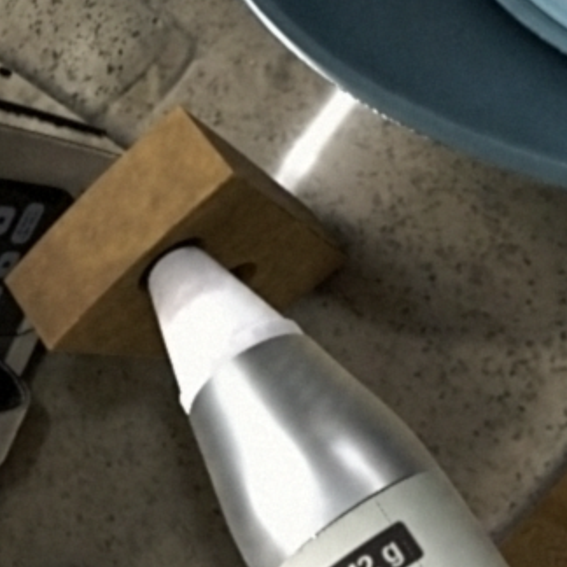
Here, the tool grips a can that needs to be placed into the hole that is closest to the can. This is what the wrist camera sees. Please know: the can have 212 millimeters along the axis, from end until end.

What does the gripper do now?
Tilt the can's back end 2° to the right and 9° further from the camera, pivoting on its leading end. Shift the can 5.5 mm further from the camera. Then guide it straight in.
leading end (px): x=173, y=265
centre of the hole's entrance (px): x=172, y=265
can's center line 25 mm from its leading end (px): x=215, y=328
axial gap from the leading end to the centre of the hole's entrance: 2.7 mm
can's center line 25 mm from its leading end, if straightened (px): x=221, y=330
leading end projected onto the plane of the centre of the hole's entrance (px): x=168, y=258
